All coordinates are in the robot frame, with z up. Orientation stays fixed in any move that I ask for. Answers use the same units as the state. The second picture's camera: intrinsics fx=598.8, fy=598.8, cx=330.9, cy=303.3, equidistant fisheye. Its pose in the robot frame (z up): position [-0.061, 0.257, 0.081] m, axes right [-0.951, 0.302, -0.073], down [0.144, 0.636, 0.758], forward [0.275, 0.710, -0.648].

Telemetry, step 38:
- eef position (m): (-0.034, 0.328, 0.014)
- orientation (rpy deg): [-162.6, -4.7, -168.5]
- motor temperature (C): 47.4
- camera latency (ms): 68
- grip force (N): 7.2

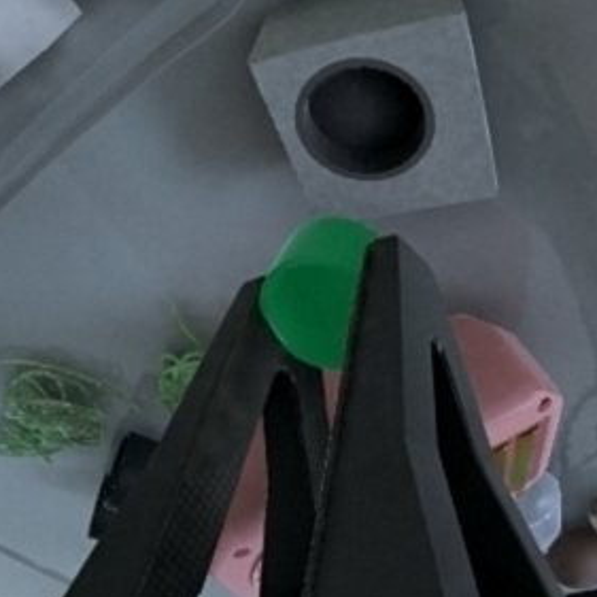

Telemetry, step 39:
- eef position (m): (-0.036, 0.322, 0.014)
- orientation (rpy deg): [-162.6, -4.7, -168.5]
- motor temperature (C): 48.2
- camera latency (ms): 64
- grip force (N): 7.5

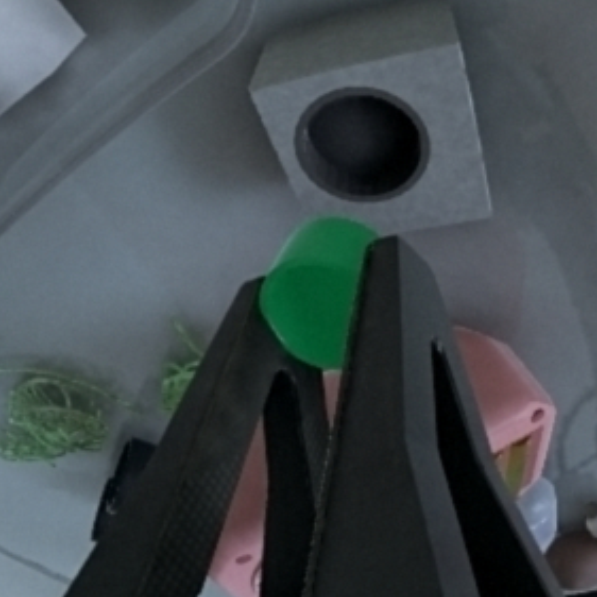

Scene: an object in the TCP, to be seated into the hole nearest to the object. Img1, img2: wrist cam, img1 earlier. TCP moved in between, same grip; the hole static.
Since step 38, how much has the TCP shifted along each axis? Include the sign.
(-0.002, -0.006, 0.000)
